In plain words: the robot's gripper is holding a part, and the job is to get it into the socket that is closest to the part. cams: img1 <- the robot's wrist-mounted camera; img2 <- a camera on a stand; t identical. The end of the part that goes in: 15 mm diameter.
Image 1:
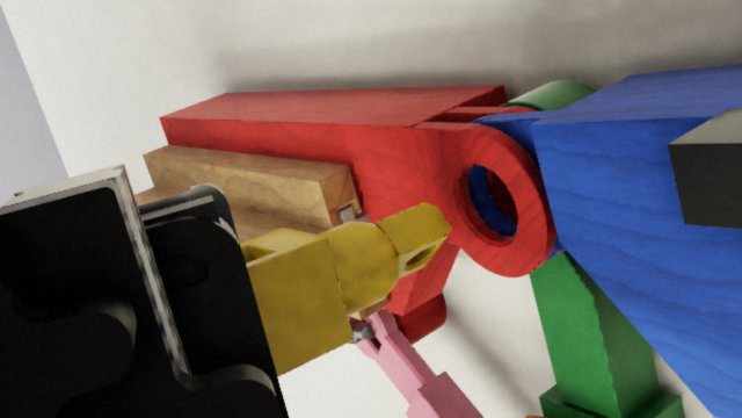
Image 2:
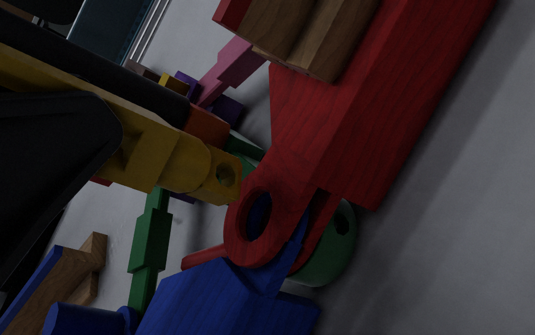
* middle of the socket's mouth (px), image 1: (484, 205)
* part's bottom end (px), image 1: (435, 230)
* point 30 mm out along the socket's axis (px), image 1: (379, 262)
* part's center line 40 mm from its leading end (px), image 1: (280, 297)
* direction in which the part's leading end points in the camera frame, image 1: [0.81, -0.32, 0.49]
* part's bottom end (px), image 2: (235, 184)
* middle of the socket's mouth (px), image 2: (253, 214)
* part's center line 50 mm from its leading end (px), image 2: (92, 127)
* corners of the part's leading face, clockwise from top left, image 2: (230, 169), (244, 163), (241, 201), (226, 206)
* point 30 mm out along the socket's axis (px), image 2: (175, 186)
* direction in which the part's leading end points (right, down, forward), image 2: [0.73, 0.33, 0.60]
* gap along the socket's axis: 9.8 mm
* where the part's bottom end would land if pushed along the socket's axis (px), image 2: (258, 193)
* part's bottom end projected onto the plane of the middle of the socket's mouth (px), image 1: (467, 213)
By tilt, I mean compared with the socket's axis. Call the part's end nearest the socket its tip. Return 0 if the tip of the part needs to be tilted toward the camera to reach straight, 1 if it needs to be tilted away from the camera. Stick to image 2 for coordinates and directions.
0
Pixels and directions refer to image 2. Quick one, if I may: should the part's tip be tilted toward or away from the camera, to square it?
Toward
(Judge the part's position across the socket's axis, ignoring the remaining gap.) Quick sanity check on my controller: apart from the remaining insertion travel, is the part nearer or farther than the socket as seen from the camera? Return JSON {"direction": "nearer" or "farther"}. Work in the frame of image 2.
{"direction": "farther"}
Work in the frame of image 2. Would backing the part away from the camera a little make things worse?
Yes
